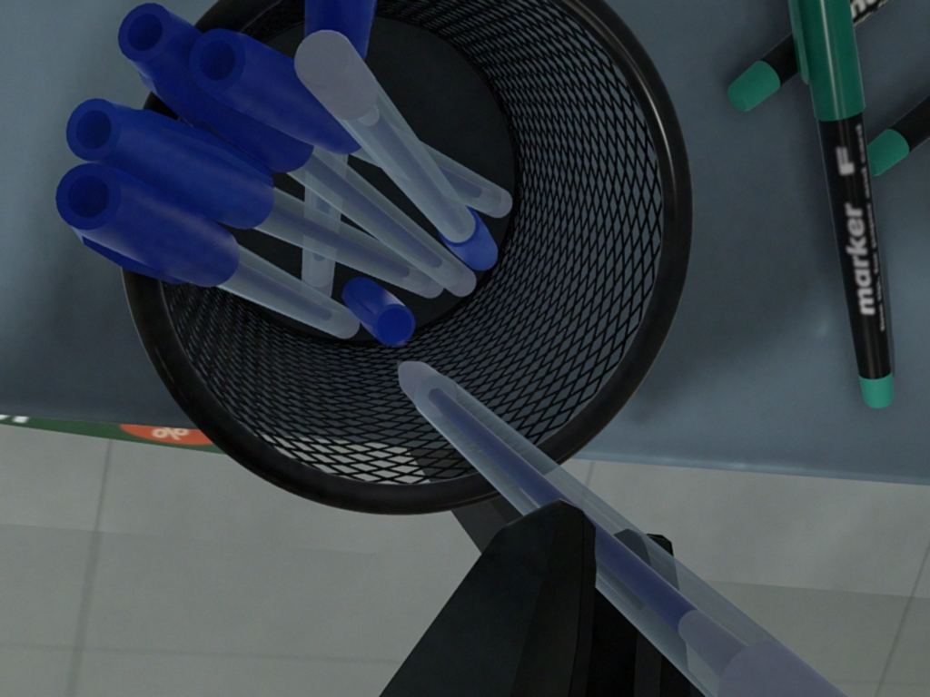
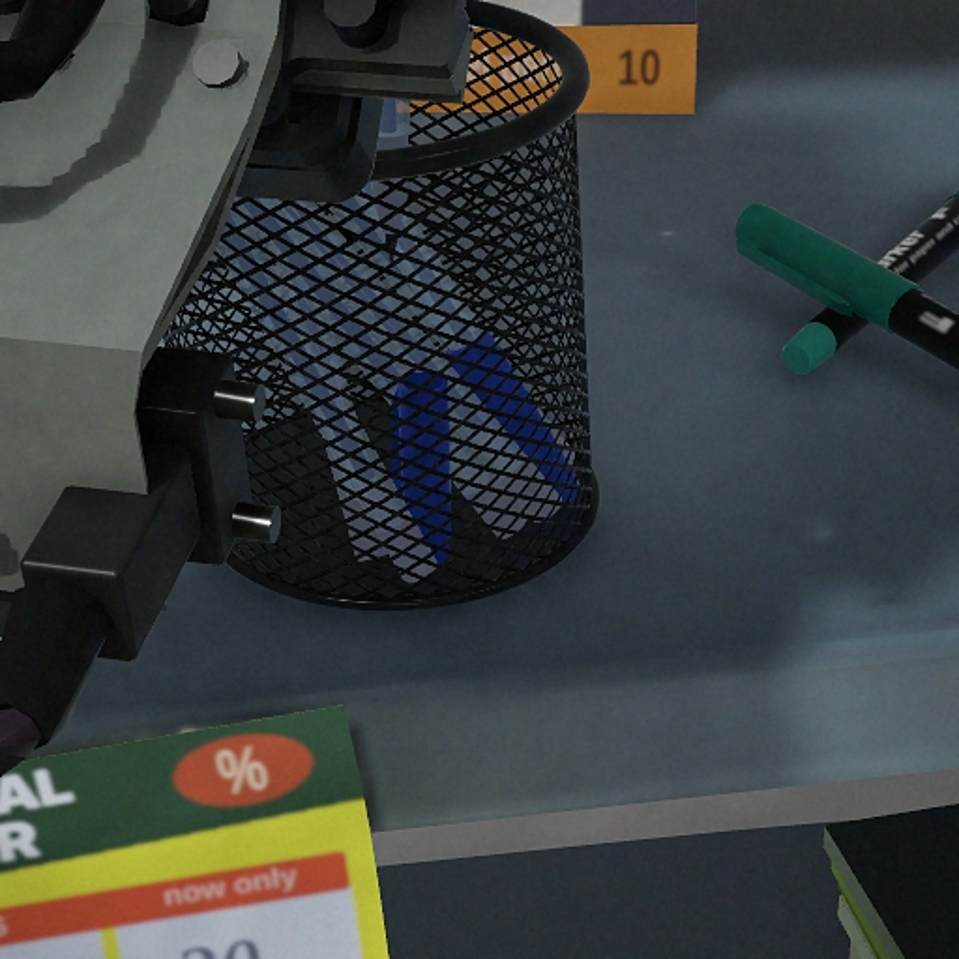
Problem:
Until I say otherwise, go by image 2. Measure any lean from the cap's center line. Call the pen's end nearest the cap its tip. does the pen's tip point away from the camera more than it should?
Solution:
no
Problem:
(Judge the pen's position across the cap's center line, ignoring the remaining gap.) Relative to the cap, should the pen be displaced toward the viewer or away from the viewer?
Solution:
Away from the viewer
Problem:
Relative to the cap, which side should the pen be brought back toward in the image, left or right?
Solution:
Right
